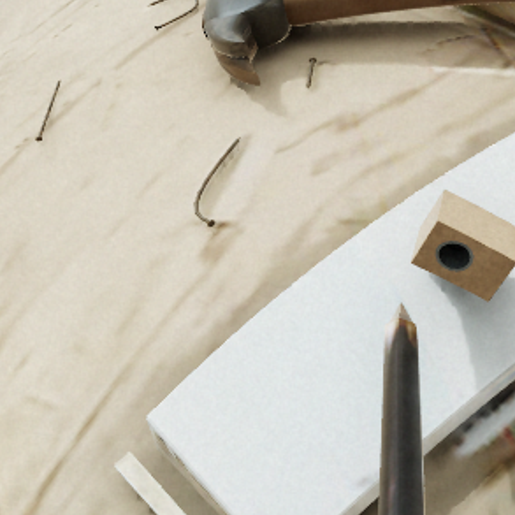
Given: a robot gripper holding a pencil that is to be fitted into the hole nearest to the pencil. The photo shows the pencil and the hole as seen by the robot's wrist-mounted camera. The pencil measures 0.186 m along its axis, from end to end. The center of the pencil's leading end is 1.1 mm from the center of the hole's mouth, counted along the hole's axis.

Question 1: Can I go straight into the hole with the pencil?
Not yet. Tilt the pencil's rear end 6° left, pivoting on its leading end. Shift the pencil 9.7 mm right and 15.2 mm closer to the camera. Then slide it straight in.
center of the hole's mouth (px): (454, 256)
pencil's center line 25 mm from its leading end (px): (401, 351)
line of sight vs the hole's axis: 22°
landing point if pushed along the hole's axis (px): (401, 302)
